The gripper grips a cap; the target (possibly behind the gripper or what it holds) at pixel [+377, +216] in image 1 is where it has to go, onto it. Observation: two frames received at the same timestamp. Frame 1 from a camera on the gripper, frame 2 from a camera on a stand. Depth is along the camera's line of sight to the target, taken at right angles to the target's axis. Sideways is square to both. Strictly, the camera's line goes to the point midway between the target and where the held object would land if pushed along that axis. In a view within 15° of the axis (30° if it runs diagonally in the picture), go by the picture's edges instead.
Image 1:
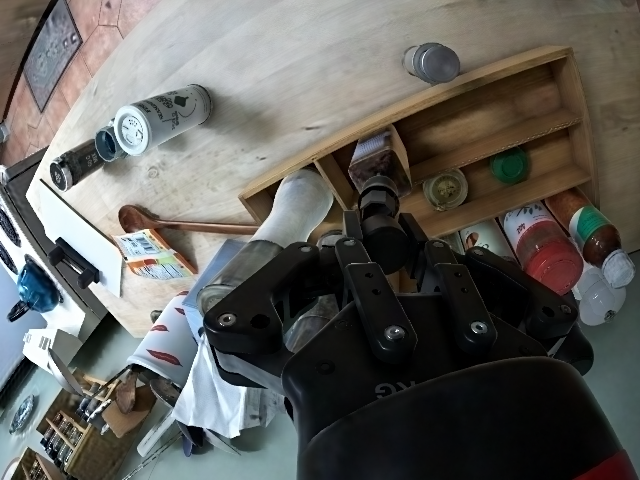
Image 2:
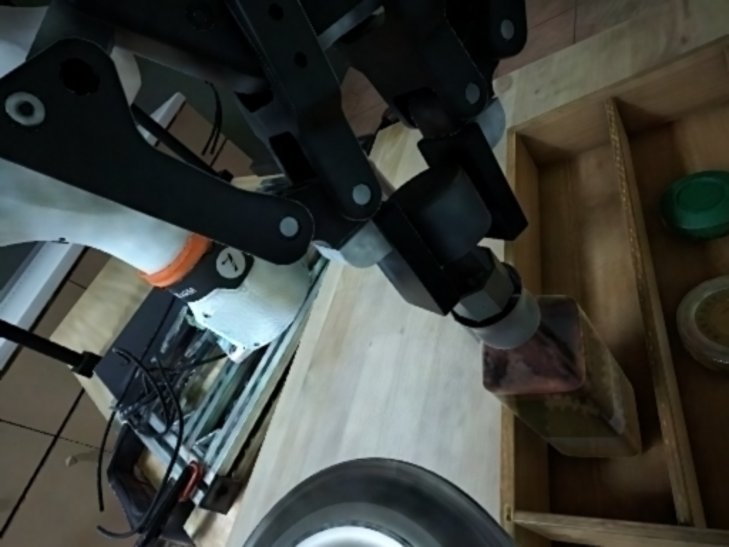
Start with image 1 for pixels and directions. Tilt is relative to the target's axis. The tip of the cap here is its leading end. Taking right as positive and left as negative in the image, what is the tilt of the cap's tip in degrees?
-12°
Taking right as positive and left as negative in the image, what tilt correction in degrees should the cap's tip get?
12°
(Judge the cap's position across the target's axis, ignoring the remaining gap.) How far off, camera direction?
3 mm too far from the camera.
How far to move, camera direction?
3 mm toward the camera.
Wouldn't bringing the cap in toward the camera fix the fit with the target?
Yes
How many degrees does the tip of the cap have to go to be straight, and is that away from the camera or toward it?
11°, toward the camera
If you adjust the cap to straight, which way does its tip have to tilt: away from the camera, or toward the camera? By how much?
Toward the camera, 11 degrees
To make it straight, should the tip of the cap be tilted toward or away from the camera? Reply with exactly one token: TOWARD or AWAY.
TOWARD
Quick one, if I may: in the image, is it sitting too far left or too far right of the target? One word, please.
right
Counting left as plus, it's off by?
-2 mm
